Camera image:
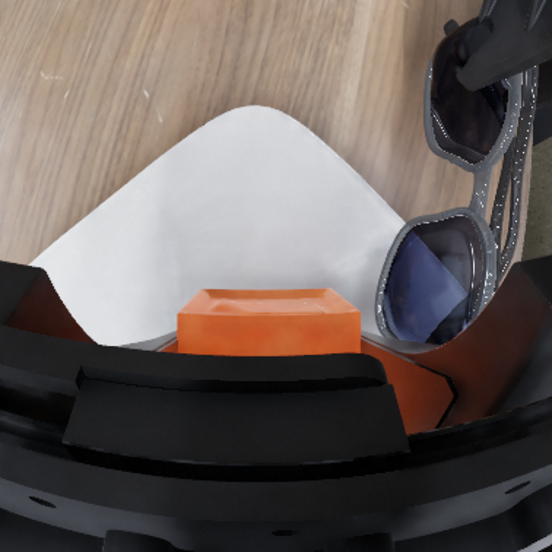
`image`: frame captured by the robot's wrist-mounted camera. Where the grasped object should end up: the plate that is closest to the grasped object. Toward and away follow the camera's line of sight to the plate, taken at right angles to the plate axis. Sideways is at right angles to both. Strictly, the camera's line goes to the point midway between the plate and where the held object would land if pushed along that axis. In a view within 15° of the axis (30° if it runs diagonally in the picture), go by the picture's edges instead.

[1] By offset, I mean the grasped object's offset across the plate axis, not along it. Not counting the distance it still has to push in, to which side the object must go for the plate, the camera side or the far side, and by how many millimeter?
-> To the far side, 20.5 mm.

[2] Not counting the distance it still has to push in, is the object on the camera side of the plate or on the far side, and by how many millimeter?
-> On the camera side, 20.5 mm.

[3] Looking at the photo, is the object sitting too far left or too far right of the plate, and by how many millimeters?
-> Too far right, 8.5 mm

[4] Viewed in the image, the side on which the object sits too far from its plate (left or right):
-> Right

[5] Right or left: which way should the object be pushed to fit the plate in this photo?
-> It should be pushed to the left.

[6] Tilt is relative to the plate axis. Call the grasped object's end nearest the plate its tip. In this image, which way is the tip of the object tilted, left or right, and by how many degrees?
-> Left, 5.8 degrees

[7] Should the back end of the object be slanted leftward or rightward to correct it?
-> It should be slanted leftward.

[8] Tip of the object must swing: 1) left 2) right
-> 2
